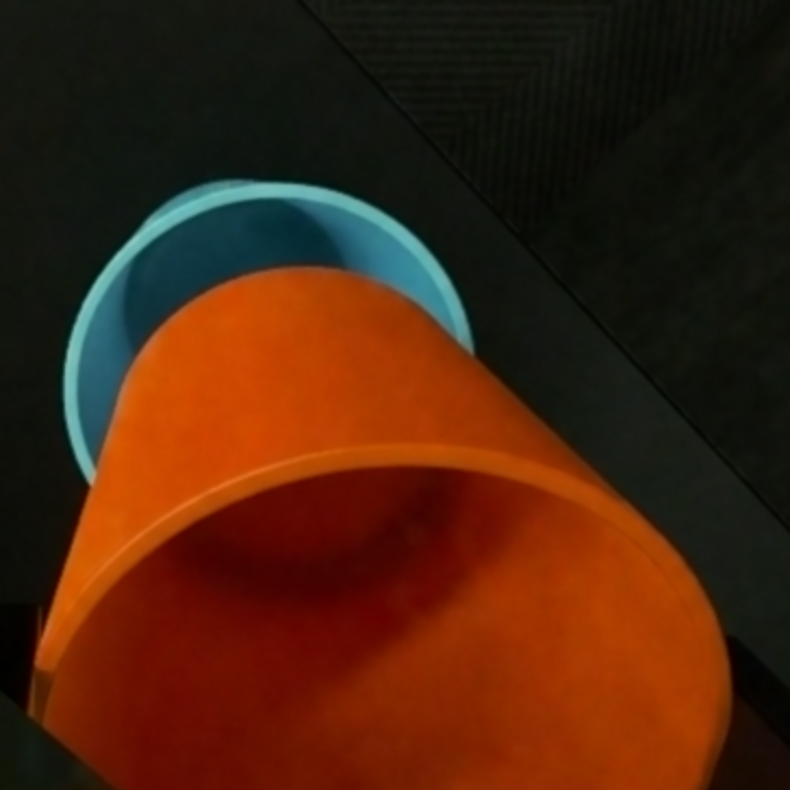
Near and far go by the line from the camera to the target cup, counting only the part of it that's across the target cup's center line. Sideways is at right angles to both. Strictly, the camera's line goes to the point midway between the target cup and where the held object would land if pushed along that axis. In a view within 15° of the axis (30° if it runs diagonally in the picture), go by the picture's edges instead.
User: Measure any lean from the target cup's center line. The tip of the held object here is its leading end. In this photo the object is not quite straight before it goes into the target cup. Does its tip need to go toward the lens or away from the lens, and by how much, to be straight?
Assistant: Away from the lens, 8°
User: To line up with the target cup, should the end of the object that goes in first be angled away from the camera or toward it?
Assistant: away
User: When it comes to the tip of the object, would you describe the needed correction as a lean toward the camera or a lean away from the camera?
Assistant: Away
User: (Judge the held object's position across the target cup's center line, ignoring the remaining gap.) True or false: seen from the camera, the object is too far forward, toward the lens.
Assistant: True
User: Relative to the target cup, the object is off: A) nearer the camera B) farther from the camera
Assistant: A
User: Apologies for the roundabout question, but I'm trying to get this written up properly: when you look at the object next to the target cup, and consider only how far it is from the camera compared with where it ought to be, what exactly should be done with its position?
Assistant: Move it farther from the camera
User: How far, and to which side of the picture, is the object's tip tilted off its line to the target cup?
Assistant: 4° to the right
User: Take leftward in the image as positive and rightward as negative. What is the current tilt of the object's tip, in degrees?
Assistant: -4°
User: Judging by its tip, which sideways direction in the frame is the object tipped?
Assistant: Right
